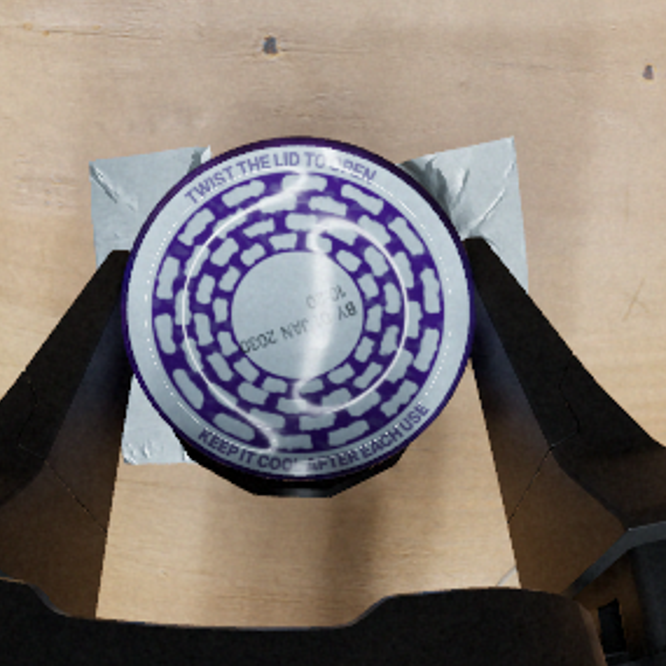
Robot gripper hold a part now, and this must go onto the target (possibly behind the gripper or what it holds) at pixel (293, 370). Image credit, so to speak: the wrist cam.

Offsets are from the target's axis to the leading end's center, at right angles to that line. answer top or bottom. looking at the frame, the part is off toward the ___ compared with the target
top
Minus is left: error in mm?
1 mm
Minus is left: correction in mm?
-1 mm
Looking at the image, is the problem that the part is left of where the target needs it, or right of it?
It's right of it.
